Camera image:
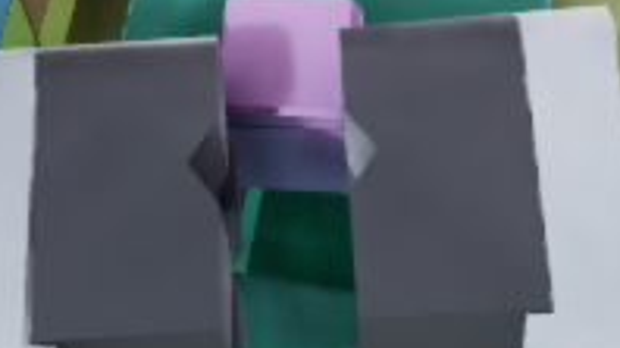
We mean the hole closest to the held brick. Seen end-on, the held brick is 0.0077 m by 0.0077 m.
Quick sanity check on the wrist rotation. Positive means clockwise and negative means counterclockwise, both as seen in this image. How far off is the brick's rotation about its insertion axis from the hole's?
-7°
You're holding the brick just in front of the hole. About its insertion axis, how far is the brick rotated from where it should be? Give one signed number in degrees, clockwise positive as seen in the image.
-7°
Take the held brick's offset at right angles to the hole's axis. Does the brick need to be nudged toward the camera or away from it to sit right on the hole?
Toward it
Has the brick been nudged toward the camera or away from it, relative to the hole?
Away from it
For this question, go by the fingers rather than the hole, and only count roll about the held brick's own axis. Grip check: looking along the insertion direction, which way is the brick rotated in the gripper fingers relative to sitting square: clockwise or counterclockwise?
Clockwise
